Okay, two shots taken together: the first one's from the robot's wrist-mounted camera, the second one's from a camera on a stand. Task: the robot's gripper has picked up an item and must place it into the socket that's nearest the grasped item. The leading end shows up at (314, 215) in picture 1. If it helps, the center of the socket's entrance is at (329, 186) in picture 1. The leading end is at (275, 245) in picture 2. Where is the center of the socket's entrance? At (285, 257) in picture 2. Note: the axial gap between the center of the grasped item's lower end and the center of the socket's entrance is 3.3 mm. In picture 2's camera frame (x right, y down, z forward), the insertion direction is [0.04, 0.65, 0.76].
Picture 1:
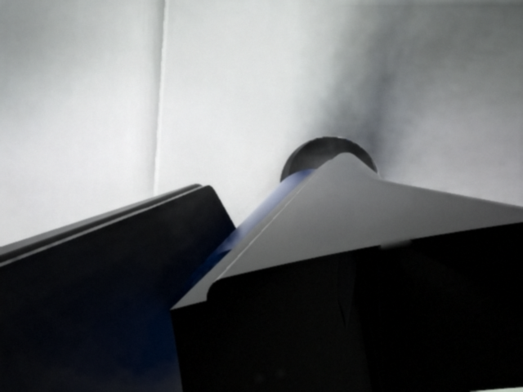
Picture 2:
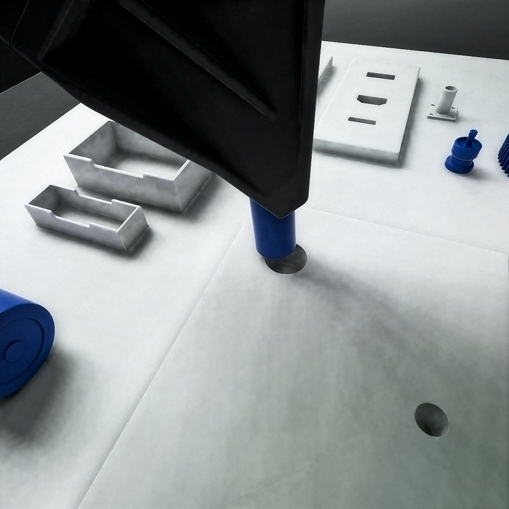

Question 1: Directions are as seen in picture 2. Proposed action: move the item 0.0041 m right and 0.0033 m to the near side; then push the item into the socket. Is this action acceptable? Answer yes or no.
No. Tilt the item's back end 4 degrees right and 4 degrees to the near side, pivoting on its leading end. Then make that move, and push it straight in.
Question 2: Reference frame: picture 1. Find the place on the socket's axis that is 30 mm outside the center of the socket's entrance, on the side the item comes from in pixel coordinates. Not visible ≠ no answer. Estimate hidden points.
(321, 208)
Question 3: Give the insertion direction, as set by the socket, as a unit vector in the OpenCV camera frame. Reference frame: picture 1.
[0.14, -0.11, 0.98]
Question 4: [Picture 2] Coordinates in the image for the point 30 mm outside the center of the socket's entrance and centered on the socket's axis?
(288, 199)
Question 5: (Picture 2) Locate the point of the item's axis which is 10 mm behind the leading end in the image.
(274, 226)
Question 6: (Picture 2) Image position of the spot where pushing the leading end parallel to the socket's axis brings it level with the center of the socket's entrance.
(275, 250)
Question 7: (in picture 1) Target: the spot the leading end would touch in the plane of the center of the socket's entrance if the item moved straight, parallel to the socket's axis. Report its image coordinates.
(316, 213)
